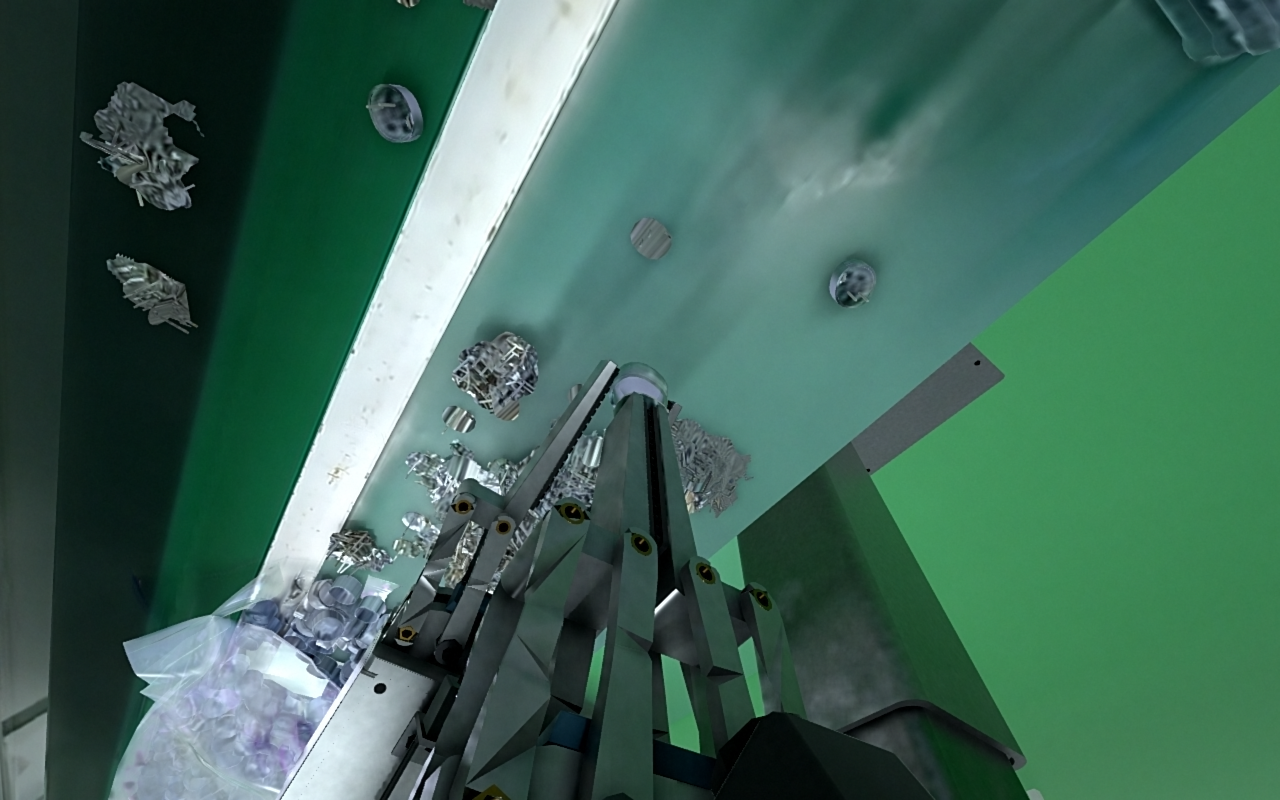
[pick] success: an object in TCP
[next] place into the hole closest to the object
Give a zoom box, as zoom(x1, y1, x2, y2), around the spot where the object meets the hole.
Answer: zoom(570, 350, 690, 470)
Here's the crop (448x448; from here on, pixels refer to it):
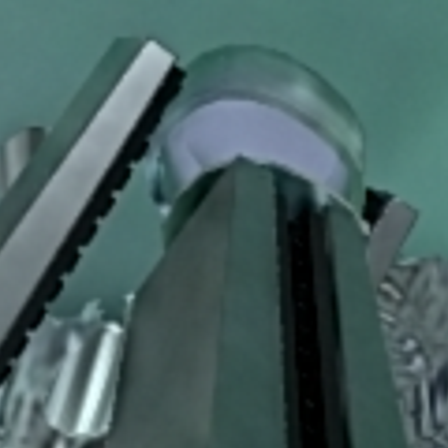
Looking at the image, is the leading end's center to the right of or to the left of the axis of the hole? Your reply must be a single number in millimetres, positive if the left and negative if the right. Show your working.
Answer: Leading end at [266, 242], hole at [254, 184]
Gap along the axis ≈ 12.6 mm
Pushed straight in, it lands at [271, 185]
Its miss has a component of 17.5 px to the right
Scale that way ≈ 8.32 px/mm
Offset = 17.5 / 8.32 = 2.1 mm
Final answer: -2.1
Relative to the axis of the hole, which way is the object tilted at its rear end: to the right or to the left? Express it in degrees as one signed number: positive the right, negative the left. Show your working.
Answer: Leading end at [266, 242]
10 mm back along its center line: [267, 290]
If it were straight, that would be at [261, 292]
The difference has a component of 6.4 px to the right
At about 9.15 px/mm, that's 6.4 / 9.15 = 0.7 mm
Its rear end leans asin(0.7 / 10) = 4° that way, so its leading end points to the left
Final answer: 4
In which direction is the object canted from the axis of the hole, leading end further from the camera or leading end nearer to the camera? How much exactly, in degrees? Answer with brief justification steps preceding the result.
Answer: Leading end at [266, 242]
10 mm back along its center line: [267, 290]
If it were straight, that would be at [261, 292]
The difference has a component of 2.1 px nearer to the camera
At about 7.55 px/mm, that's 2.1 / 7.55 = 0.3 mm
Its rear end leans asin(0.3 / 10) = 2° that way, so its leading end points further from the camera
Final answer: 2 deg further
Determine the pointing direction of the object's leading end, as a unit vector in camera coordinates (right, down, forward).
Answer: [-0.02, -0.50, 0.87]
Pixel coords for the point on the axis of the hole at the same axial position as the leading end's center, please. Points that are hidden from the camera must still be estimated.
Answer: [247, 241]
